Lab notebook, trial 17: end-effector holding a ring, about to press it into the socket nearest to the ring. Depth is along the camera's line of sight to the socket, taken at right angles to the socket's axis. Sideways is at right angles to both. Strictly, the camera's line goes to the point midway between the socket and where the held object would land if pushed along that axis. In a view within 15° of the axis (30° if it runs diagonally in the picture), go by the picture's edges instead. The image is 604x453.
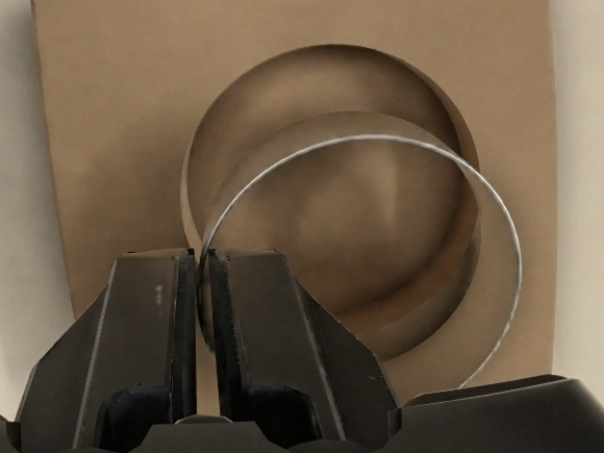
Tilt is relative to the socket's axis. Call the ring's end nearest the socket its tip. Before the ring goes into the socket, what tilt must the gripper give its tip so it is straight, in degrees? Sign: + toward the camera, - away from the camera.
-3°

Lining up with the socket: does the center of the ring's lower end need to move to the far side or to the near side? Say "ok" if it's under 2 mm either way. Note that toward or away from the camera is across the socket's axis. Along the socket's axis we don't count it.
near side

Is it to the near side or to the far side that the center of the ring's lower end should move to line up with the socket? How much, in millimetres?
9 mm to the near side
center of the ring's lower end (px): (347, 251)
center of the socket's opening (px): (333, 198)
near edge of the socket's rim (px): (276, 55)
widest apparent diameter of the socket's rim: 302 px
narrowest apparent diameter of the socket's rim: 289 px
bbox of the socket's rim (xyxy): [180, 45, 480, 335]
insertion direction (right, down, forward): [-0.03, -0.08, 1.00]
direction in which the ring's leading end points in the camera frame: [-0.05, -0.14, 0.99]
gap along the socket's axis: 2 mm
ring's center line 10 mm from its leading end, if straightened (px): (356, 272)
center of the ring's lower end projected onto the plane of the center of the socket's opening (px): (346, 248)
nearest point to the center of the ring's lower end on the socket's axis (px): (334, 200)
